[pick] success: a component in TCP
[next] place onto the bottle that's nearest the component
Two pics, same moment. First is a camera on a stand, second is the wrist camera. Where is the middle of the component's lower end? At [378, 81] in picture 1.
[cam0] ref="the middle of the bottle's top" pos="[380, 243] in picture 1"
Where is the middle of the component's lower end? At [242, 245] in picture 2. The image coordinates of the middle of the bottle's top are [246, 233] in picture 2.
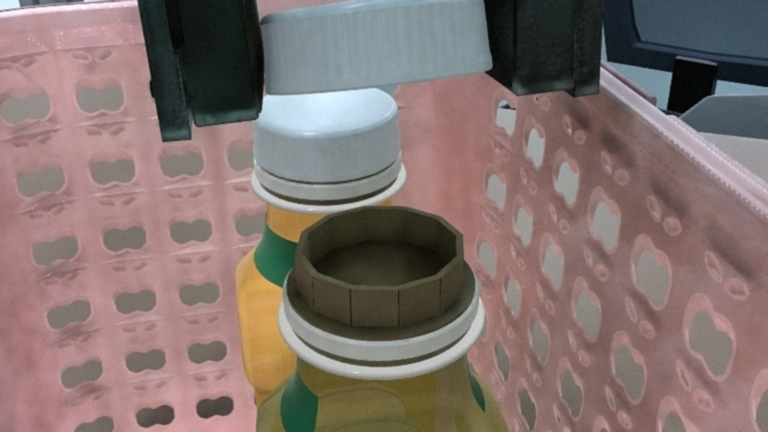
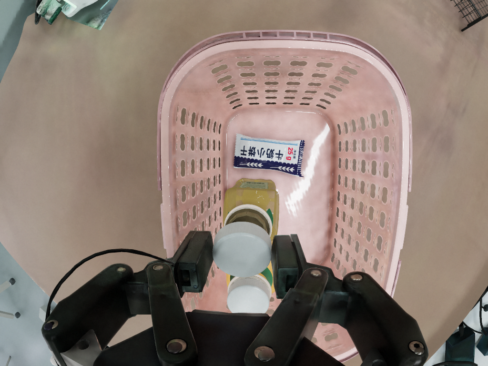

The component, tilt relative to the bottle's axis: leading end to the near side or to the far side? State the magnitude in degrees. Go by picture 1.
near side, 17 degrees
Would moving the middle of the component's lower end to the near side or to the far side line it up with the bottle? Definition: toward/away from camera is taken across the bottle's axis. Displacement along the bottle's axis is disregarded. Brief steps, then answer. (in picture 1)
Picture 1: leading end at [378, 81], bottle at [380, 243]
Picture 2: leading end at [242, 245], bottle at [246, 233]
Let g be the gap along the axis, d the offset away from picture 1's camera, and s the offset to the right in picture 1
s ≈ 0.2 mm
In picture 1 it looks 27.8 mm out along the axis: 0.86 g + 0.51 d = 27.8
In picture 2 it looks 8.1 mm out along the axis: 0.33 g + 0.94 d + 0.06 s = 8.1
Solving: g = 34.4 mm, d = -3.5 mm
Final answer: far side
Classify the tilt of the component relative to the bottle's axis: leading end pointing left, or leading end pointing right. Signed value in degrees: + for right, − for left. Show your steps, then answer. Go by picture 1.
Leading end at [378, 81]
10 mm back along its center line: [372, 21]
If it were straight, that would be at [378, 23]
The difference has a component of 5.8 px left
At about 5.96 px/mm, that's 5.8 / 5.96 = 1.0 mm
Its back end leans asin(1.0 / 10) = 6° that way, so its leading end points right
Final answer: 6
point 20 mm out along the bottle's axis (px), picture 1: [378, 149]
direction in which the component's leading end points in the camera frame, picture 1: [0.11, 0.97, 0.21]
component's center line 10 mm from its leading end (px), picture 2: [241, 254]
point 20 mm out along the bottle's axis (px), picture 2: [244, 242]
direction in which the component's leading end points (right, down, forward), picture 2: [0.05, -0.42, 0.91]
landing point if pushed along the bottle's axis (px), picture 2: [246, 229]
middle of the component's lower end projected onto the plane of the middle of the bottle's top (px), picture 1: [381, 252]
